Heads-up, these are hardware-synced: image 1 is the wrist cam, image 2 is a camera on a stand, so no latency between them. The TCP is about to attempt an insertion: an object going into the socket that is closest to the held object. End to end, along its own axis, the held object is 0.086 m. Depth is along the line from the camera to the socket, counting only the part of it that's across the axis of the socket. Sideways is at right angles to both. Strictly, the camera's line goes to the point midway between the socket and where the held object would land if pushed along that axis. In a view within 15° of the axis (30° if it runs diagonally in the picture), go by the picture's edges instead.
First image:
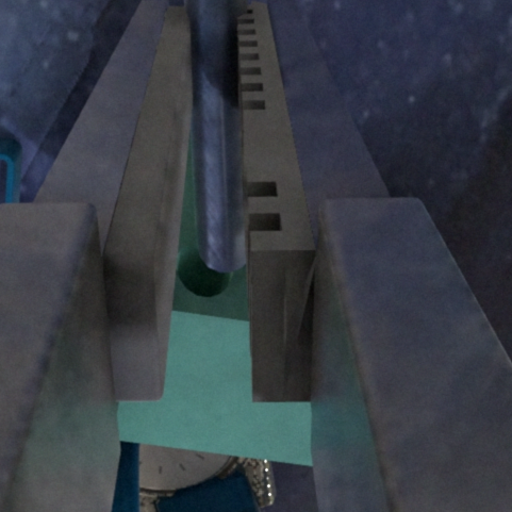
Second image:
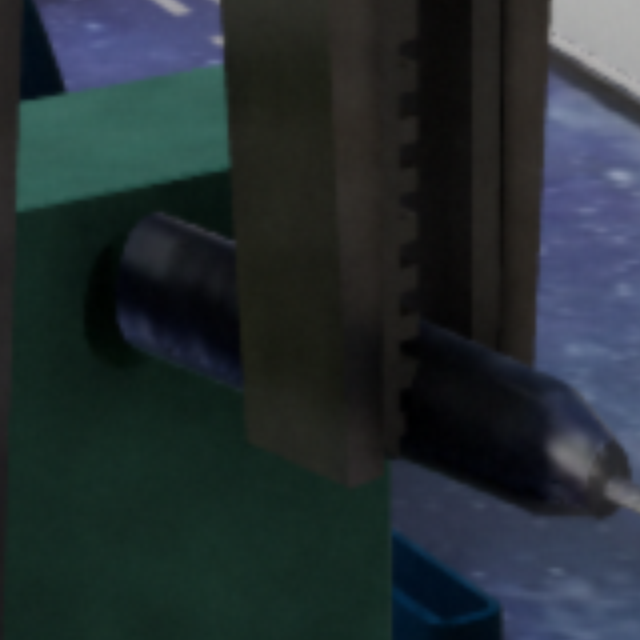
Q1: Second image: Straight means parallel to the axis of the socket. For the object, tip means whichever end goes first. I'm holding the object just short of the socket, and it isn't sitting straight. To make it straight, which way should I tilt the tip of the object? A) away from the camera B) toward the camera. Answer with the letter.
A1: A
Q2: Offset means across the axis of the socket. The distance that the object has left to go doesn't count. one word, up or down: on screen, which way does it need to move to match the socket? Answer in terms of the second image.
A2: down
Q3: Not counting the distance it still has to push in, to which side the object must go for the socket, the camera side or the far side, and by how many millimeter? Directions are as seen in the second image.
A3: To the far side, 4.7 mm.
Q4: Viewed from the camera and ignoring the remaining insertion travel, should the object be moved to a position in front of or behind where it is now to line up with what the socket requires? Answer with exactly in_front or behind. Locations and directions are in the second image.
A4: behind
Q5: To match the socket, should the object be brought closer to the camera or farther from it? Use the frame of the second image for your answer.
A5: Farther
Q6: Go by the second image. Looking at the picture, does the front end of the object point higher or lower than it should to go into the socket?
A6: lower
